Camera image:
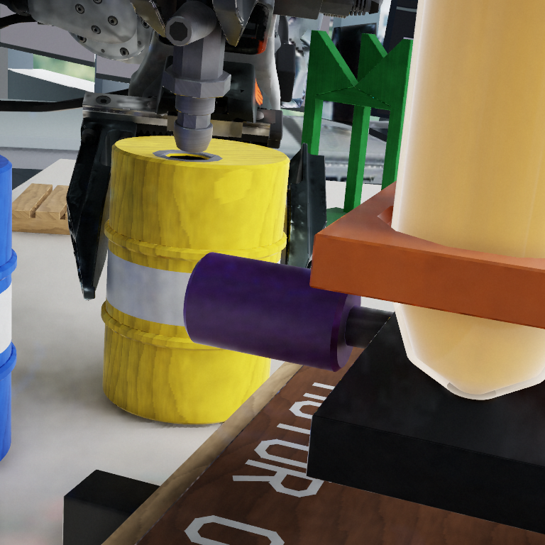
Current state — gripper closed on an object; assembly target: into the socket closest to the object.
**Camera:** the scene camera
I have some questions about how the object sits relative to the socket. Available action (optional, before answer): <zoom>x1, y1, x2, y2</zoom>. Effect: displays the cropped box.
<zoom>70, 10, 310, 250</zoom>
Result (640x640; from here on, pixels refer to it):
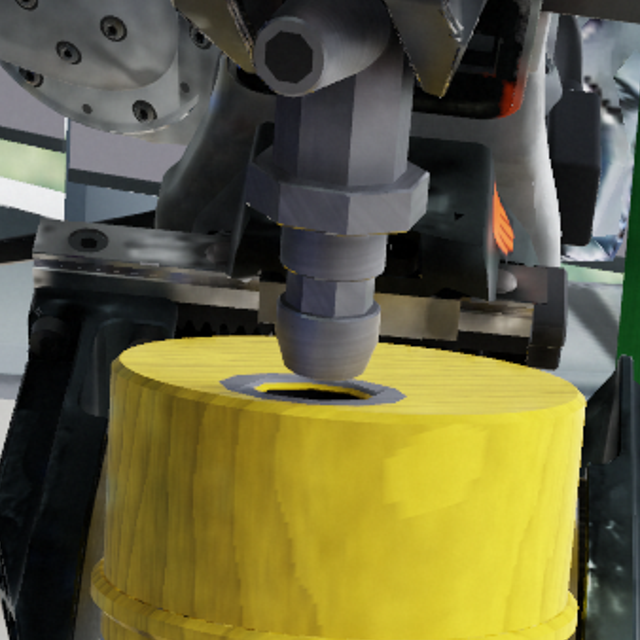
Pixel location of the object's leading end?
(324, 367)
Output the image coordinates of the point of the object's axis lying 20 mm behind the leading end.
(336, 201)
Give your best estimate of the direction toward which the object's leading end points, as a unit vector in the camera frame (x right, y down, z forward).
[-0.11, 0.88, 0.46]
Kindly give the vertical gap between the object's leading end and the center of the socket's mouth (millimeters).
4.0 mm
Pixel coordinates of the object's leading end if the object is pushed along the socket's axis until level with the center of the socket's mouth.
(322, 401)
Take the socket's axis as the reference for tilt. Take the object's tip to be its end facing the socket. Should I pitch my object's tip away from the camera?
No.
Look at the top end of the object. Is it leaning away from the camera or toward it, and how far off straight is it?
Toward the camera, 12 degrees
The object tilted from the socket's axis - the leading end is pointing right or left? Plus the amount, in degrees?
Left, 1 degree
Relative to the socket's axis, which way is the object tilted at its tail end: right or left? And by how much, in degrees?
Right, 1 degree
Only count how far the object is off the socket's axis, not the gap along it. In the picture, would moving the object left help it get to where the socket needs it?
Yes
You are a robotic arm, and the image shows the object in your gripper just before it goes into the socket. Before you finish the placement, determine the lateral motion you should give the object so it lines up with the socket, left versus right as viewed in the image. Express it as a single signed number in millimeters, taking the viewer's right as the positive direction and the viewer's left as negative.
-1.1 mm
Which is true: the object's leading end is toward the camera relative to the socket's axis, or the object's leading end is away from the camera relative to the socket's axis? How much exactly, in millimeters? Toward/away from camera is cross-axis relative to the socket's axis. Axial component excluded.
Toward, 8.4 mm
